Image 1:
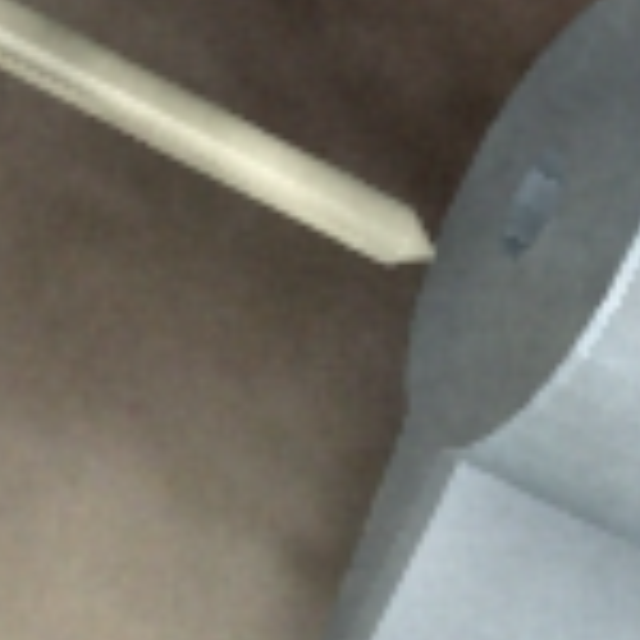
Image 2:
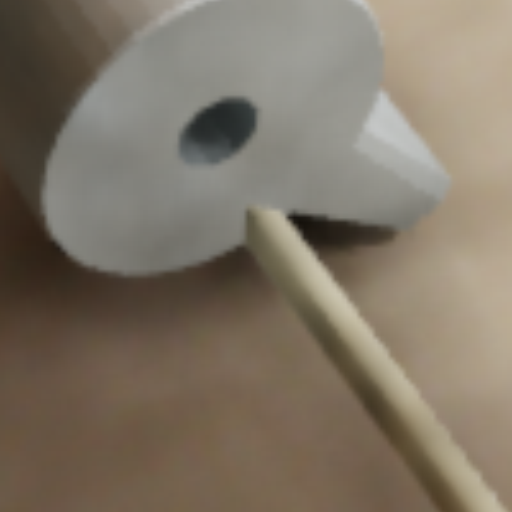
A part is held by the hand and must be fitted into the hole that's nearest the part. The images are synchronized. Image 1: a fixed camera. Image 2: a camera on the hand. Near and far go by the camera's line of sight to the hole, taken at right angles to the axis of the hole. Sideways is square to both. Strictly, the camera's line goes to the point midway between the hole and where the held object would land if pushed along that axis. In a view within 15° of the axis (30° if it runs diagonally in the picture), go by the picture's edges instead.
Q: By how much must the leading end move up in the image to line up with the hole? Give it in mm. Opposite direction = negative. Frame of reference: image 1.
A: 6
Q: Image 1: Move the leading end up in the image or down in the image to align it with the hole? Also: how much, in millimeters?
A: 6 mm up
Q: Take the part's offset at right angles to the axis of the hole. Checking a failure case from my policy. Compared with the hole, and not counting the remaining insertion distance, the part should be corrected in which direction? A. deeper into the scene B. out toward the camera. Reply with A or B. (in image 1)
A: B
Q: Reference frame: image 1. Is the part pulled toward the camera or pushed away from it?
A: pushed
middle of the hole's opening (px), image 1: [533, 203]
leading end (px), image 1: [438, 257]
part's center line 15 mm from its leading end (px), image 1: [228, 148]
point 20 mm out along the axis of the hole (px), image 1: [246, 51]
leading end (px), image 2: [246, 205]
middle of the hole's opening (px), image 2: [218, 132]
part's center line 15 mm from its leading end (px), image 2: [341, 333]
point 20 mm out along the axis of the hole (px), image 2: [343, 307]
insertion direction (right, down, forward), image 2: [-0.50, -0.60, 0.63]
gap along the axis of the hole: 3 mm
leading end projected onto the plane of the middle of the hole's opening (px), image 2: [230, 181]
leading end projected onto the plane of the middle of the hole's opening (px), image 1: [476, 276]
